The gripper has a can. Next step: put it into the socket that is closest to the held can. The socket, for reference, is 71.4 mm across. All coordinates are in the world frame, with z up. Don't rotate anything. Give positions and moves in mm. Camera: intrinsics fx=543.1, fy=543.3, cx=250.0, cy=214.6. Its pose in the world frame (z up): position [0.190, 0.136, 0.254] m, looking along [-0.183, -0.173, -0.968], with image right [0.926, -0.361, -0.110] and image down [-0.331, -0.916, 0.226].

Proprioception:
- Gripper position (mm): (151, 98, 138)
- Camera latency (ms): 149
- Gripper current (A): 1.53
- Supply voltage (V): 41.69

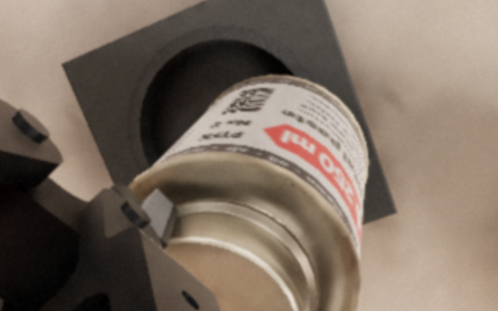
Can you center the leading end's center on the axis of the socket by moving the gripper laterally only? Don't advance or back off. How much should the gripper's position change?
(-18, 18, 0)

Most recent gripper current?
1.53 A

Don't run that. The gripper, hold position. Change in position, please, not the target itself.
(0, 0, 0)
